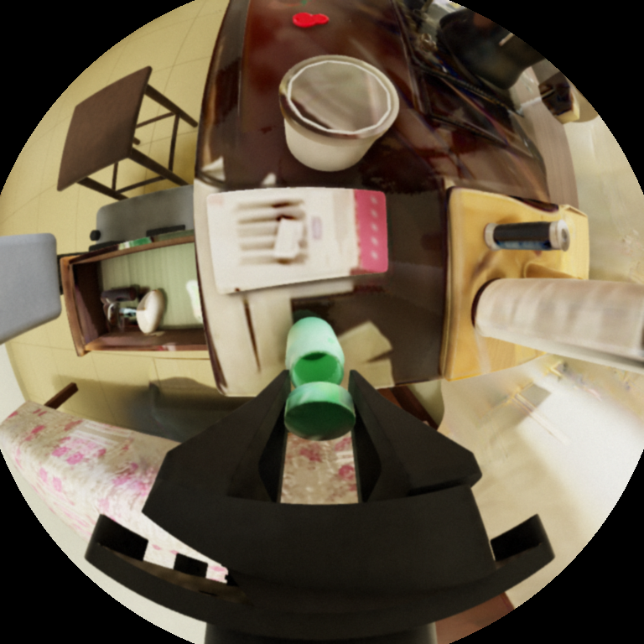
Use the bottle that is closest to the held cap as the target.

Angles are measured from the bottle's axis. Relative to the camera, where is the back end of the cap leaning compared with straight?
Away from the camera
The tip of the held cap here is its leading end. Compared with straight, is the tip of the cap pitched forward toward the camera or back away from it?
The tip is pitched forward toward the camera.
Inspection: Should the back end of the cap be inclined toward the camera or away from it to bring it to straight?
The back end should be inclined 14° toward the camera.
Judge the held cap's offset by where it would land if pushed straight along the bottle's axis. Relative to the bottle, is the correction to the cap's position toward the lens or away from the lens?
Toward the lens
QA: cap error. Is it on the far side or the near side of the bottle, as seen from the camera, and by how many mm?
Far side, 10.3 mm
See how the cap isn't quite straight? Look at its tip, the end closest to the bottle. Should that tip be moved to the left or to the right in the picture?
Left
